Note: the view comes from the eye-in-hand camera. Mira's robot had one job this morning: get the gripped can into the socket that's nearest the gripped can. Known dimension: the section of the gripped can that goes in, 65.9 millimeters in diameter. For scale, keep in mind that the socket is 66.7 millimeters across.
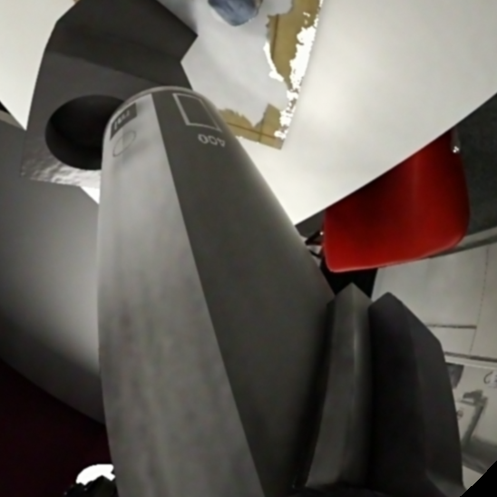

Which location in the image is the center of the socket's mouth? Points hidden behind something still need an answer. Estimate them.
(95, 137)
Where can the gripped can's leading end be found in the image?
(166, 146)
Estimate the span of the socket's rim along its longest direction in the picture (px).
101 px
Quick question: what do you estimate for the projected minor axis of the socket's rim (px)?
75 px
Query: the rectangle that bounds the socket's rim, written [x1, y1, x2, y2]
[44, 94, 145, 170]
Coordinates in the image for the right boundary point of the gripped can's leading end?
(226, 141)
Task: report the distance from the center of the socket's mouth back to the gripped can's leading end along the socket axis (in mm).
36.3 mm
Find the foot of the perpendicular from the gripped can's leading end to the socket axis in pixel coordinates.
(96, 181)
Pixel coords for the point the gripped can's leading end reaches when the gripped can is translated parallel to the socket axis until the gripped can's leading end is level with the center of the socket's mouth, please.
(155, 104)
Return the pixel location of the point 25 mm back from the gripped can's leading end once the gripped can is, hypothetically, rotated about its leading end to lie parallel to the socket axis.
(176, 184)
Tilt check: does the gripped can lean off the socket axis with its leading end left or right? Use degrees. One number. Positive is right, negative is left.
3
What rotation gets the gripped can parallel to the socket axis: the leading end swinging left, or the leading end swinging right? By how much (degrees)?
Left, 3°
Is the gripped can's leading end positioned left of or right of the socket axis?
Right
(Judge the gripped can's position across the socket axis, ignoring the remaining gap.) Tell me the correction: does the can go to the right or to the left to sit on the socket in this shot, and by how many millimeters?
To the left, 40.0 millimeters
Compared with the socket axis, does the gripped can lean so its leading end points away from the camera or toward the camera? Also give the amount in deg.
Away, 15°
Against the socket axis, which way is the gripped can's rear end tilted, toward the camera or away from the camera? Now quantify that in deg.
Toward, 15°
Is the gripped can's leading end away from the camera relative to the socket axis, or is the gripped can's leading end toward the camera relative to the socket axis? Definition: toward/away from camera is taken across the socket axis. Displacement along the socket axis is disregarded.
Toward
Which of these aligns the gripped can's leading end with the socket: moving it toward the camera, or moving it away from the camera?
Away
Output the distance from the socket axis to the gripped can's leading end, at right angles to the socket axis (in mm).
44.7 mm
